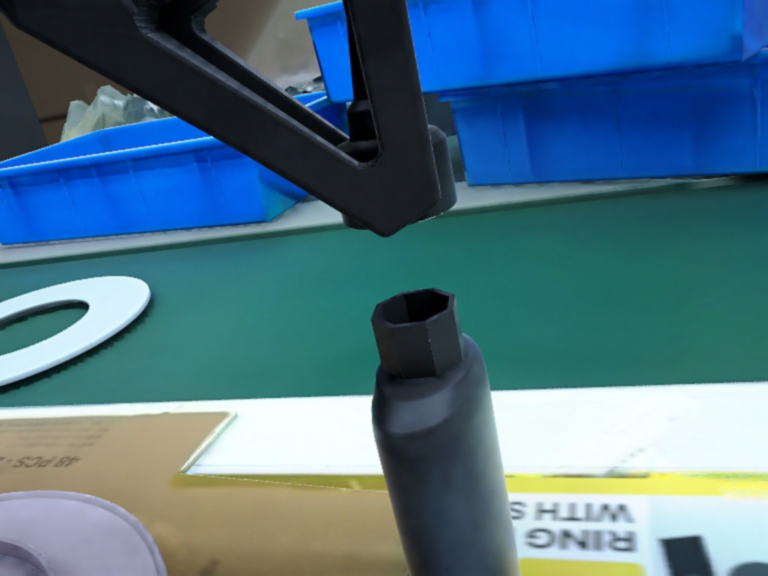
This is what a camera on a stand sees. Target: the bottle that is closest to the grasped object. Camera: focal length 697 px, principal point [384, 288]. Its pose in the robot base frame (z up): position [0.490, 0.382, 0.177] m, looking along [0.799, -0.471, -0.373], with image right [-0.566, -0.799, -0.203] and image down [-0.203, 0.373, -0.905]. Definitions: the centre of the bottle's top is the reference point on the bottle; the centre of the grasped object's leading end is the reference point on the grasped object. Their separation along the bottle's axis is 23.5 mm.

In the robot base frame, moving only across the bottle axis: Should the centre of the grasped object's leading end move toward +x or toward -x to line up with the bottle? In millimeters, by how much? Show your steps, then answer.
Move to the right ≈ -1.5 mm, along [-0.54, -0.84, 0.00]
Move further from the camera ≈ -0.2 mm, along [0.84, -0.54, 0.00]
x: -1.5 × -0.54 + -0.2 × 0.84 = 0.6 mm
Final answer: +x, 0.6 mm
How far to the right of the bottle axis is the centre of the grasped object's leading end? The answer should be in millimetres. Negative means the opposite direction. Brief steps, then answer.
Lower end at [400, 211], bottle at [413, 306]
Gap along the axis ≈ 23.5 mm
Pushed straight on, it lands at [419, 305]
Its miss has a component of 6.4 px to the right
Scale that way ≈ 4.22 px/mm
Offset = 6.4 / 4.22 = 1.5 mm
Final answer: +1.5
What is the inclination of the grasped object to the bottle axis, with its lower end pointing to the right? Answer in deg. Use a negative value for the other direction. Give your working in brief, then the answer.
Lower end at [400, 211]
10 mm back along its center line: [391, 167]
If it were straight, that would be at [391, 168]
The difference has a component of 0.1 px to the left
At about 4.56 px/mm, that's 0.1 / 4.56 = 0.0 mm
Its top leans asin(0.0 / 10) = 0° that way
Final answer: 0
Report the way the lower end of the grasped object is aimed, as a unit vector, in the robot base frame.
[-0.03, 0.02, -1.00]
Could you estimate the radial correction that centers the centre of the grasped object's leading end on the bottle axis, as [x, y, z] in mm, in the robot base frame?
[0.7, 1.4, 0.0]
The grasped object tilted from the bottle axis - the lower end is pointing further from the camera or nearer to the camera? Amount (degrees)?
nearer, 2°
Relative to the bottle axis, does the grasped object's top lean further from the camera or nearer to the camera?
further
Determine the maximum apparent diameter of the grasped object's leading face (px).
116 px
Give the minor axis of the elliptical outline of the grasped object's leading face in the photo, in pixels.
29 px
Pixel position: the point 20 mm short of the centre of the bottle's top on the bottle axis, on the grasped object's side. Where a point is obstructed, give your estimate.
[396, 227]
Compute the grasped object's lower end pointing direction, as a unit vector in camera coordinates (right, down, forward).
[0.21, 0.92, 0.34]
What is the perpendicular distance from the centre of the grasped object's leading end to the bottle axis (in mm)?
1.5 mm
